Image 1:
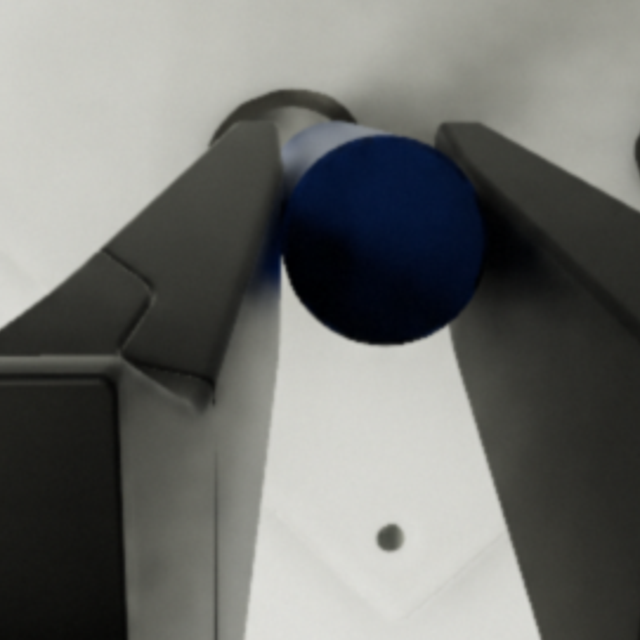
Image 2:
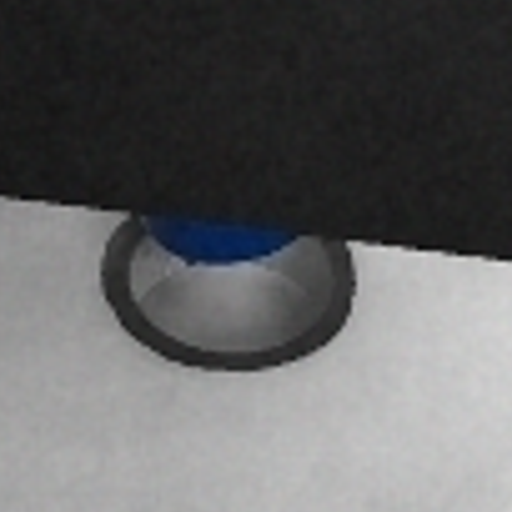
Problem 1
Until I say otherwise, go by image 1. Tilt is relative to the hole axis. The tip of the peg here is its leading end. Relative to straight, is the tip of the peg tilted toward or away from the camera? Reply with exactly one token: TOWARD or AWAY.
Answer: AWAY

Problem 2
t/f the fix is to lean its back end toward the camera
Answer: false

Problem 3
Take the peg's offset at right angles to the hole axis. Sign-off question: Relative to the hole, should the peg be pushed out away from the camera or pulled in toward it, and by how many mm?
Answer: In toward the camera, 1.8 mm

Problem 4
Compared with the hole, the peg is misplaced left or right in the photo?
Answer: Right

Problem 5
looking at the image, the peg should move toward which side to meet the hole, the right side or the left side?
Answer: the left side

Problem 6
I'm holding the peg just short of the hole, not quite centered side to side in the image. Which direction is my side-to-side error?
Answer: Rightward.
